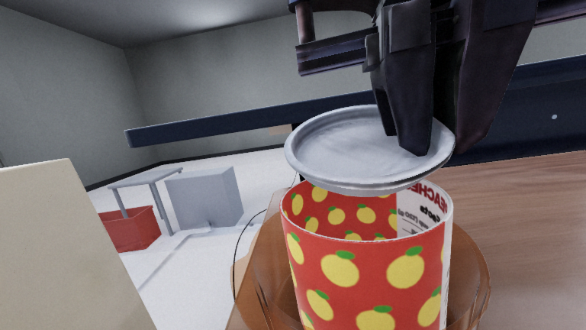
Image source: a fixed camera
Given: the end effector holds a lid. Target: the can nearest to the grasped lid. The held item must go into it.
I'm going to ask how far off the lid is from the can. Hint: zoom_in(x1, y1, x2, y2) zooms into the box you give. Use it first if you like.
zoom_in(200, 10, 520, 330)
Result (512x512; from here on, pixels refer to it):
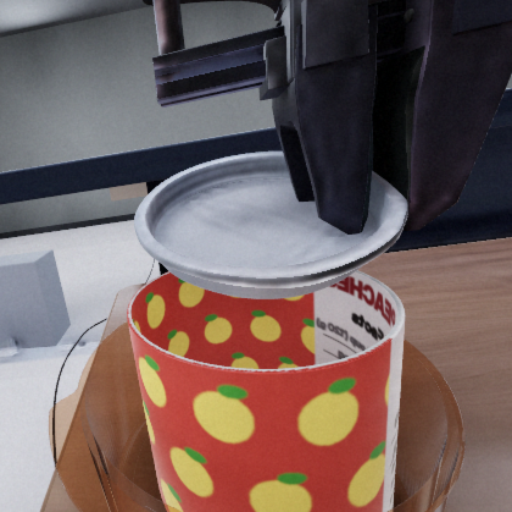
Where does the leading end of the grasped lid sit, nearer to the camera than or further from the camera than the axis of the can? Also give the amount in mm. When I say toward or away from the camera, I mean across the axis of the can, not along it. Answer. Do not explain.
further, 15.7 mm
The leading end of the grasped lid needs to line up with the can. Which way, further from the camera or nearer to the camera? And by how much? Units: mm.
nearer, 15.7 mm
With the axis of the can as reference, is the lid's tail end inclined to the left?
no
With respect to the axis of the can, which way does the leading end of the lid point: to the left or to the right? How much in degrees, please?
left, 1.7°
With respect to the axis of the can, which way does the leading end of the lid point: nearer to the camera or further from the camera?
further
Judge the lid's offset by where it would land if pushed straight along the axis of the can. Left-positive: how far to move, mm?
2.8 mm
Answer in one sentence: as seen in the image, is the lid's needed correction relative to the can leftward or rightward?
Its needed correction is leftward.
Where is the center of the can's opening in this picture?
[246, 292]
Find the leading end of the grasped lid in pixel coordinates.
[252, 226]
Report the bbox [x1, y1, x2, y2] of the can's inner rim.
[130, 256, 397, 369]
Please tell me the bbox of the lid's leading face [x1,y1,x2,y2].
[153, 182, 379, 299]
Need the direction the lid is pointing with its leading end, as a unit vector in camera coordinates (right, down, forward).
[0.21, 0.81, 0.55]
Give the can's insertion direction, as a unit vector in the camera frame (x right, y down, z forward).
[0.15, 0.96, 0.25]
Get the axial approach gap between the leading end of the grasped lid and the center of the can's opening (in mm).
13.6 mm
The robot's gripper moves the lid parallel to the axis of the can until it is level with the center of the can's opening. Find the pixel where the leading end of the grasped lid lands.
[255, 270]
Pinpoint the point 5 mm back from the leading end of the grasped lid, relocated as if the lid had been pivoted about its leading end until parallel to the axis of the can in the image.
[251, 209]
